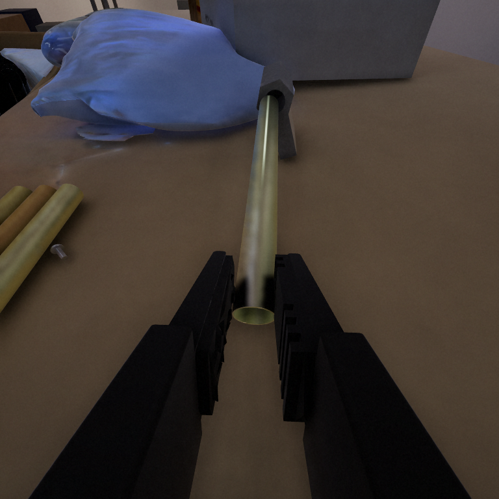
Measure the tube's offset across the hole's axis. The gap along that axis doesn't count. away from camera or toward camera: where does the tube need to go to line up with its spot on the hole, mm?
toward camera, 1.7 mm
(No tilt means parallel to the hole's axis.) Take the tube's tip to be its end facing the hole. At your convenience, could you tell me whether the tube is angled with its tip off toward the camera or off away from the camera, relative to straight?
Toward
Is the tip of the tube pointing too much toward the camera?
Yes
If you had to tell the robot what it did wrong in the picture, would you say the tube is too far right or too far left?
I'd say it's too far left.
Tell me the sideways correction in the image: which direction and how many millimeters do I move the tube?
Right, 3.6 mm
